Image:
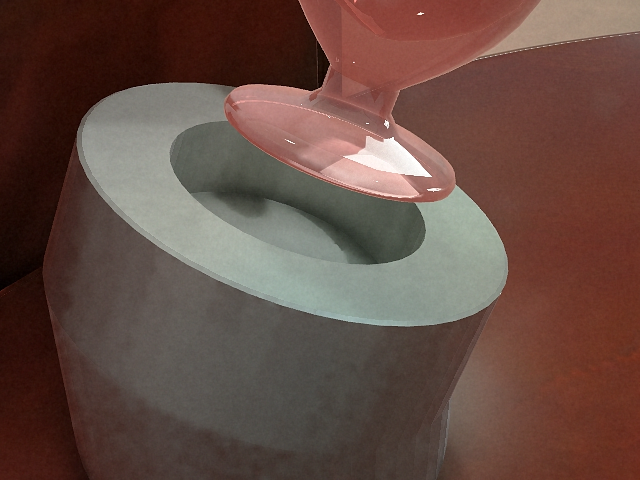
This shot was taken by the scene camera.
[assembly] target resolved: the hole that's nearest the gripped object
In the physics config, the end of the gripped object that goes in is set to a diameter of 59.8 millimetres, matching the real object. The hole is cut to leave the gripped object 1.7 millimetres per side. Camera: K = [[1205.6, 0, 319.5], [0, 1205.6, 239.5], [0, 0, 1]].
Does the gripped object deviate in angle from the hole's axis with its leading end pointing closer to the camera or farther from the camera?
closer
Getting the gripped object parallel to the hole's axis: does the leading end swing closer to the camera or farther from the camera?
farther
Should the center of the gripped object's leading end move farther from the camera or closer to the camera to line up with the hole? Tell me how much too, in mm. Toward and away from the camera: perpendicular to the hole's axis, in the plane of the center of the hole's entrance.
closer, 15.2 mm
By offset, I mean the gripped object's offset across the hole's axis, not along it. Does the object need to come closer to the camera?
Yes.
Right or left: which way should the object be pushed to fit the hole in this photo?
It should be pushed to the left.
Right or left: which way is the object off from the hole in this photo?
It's off to the right.
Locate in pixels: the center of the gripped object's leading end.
(337, 150)
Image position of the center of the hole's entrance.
(300, 187)
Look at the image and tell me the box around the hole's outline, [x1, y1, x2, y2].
[170, 121, 425, 264]
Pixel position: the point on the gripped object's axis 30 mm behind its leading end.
(380, 35)
